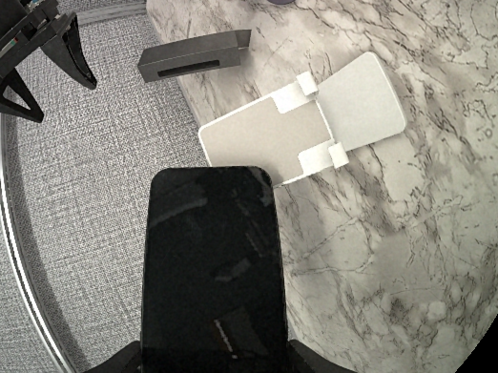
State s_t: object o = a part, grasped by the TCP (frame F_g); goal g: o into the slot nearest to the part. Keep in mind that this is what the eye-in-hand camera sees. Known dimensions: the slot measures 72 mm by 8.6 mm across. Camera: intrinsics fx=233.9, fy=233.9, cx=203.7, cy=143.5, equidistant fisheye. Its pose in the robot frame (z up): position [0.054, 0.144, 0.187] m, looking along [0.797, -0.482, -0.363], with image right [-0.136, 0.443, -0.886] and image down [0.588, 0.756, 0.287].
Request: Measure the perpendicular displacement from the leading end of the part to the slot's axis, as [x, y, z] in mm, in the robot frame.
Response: [32.1, -8.6, 17.0]
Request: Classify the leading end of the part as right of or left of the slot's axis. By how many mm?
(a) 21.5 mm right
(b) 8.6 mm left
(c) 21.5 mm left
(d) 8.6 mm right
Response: a
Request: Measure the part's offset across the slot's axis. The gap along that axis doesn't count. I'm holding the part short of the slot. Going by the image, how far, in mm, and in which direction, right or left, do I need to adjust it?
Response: 21.5 mm, left
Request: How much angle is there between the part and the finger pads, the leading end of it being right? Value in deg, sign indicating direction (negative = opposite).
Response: 0
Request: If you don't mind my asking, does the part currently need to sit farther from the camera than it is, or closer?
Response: farther
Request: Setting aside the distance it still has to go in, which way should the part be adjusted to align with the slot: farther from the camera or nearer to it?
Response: Farther
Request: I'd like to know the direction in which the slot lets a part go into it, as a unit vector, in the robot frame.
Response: [0.00, -0.89, -0.45]
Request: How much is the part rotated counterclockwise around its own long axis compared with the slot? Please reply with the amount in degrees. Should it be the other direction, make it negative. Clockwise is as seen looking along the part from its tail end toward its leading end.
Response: -11
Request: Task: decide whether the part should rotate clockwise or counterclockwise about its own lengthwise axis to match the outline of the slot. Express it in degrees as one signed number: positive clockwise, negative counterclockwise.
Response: -11
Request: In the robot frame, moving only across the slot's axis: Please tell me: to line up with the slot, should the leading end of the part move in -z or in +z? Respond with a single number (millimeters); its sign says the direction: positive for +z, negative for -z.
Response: 17.0
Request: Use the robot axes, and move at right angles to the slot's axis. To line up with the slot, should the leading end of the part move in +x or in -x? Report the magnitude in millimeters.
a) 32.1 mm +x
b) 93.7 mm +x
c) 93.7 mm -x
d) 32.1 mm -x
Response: a
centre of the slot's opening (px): (187, 68)
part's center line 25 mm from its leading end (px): (211, 207)
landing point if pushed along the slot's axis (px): (209, 45)
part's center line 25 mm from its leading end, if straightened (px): (211, 207)
